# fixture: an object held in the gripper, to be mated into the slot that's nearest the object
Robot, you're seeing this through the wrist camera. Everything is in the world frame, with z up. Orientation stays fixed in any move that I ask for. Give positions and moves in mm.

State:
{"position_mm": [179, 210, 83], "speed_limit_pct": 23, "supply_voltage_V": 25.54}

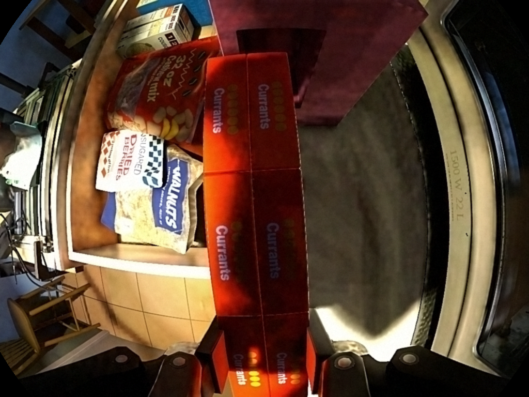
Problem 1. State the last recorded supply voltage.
25.54 V
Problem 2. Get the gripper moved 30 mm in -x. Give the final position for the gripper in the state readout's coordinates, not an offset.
[149, 210, 83]
